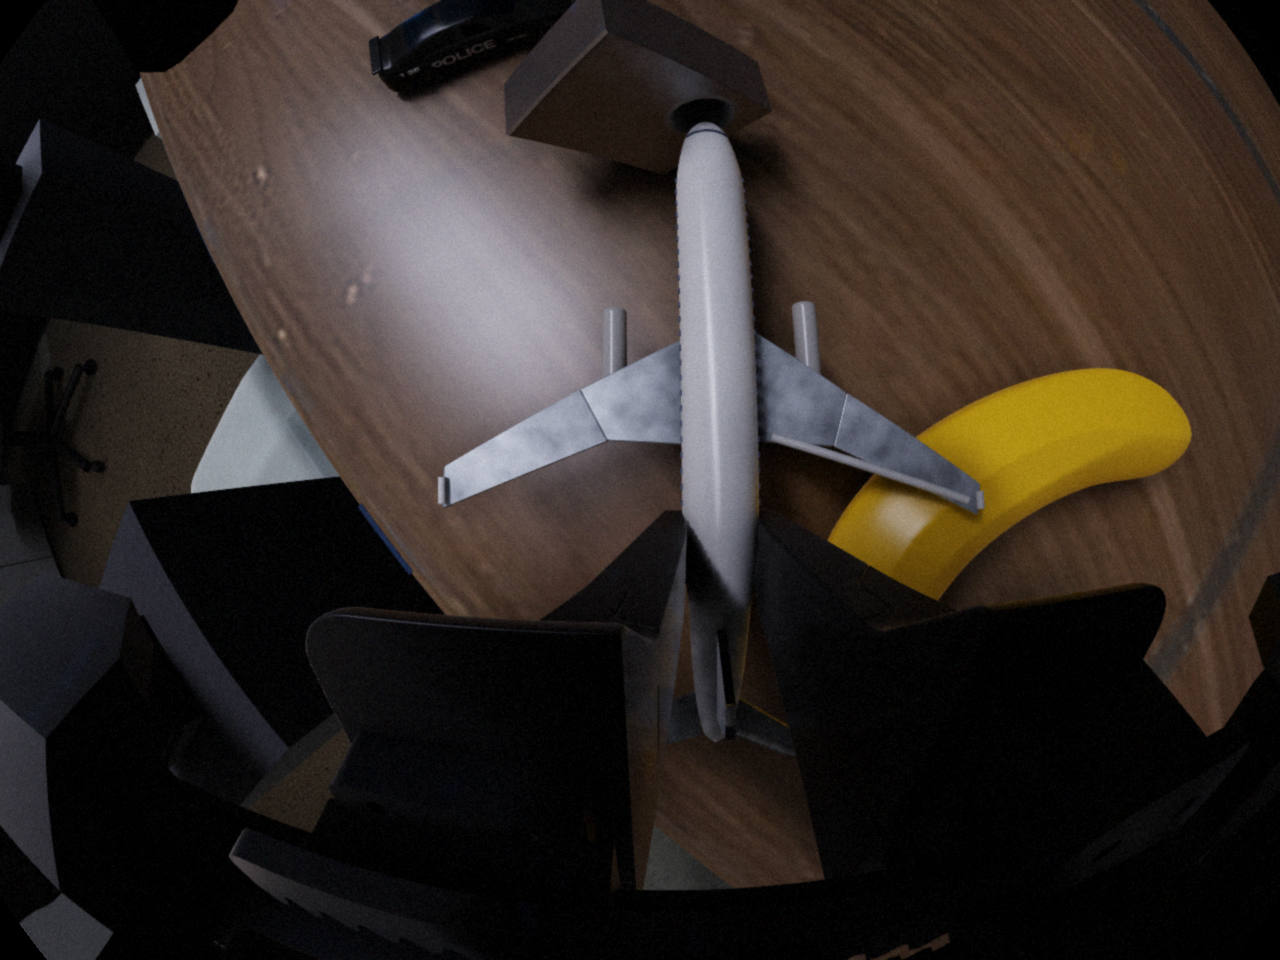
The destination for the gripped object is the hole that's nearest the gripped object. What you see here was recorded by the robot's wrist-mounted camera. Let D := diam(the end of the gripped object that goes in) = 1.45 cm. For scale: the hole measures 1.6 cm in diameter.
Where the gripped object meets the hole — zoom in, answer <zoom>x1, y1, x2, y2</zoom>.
<zoom>550, 30, 830, 310</zoom>
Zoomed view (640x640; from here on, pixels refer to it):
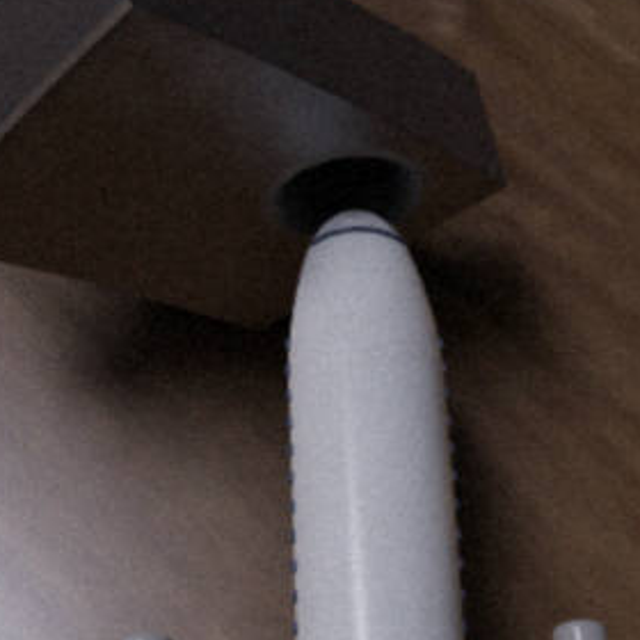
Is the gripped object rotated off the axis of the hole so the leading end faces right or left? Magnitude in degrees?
5° right
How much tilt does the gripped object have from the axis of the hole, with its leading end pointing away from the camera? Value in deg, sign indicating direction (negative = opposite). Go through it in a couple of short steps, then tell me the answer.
If it were straight, the gripped object would be seen about 56° from end-on
It's seen about 50° from end-on
Its rear end leans 56 - 50 = 6° closer to the camera, so its leading end points farther from the camera
Answer: 6
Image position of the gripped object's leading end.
x=354, y=217
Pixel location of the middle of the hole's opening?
x=348, y=198
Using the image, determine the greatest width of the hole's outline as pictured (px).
147
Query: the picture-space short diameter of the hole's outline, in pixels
79
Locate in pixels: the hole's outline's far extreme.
x=356, y=235
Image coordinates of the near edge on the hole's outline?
x=338, y=158
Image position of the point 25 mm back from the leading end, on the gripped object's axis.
x=370, y=403
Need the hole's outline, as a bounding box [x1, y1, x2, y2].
[275, 156, 421, 237]
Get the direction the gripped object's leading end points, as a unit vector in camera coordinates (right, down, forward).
[-0.01, -1.00, 0.02]
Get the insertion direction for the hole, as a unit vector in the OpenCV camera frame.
[-0.13, -0.99, -0.06]
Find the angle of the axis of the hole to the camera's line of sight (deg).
55
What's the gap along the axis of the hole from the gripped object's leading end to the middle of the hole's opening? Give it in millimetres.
2.6 mm
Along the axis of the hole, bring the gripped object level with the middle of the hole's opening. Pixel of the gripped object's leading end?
x=350, y=199
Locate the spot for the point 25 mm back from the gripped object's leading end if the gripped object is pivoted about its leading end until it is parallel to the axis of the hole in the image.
x=395, y=412
